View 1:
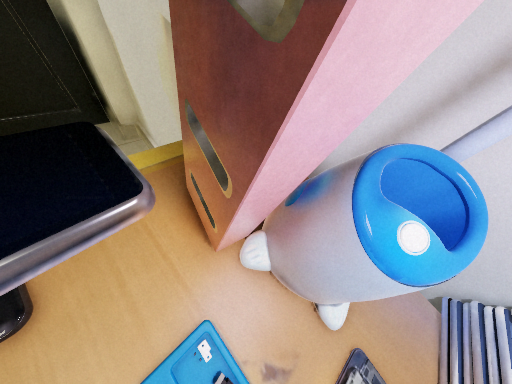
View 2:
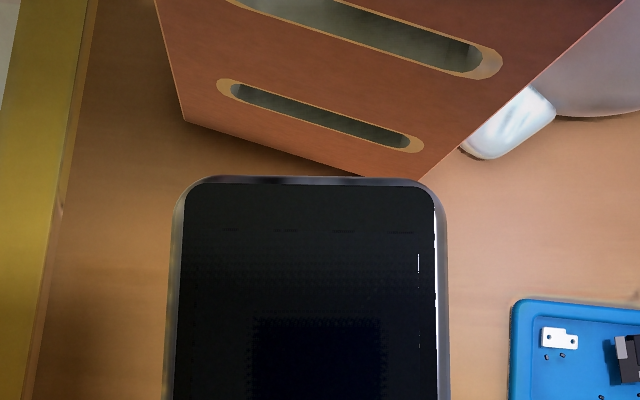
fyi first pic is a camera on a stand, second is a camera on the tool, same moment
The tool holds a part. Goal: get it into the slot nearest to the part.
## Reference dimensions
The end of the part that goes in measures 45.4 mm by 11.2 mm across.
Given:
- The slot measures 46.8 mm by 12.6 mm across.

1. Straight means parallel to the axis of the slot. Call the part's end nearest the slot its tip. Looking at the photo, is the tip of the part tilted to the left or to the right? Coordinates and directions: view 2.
To the left.

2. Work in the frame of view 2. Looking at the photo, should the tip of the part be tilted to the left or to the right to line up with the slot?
To the right.

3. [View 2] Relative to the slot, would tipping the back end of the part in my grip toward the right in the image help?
No
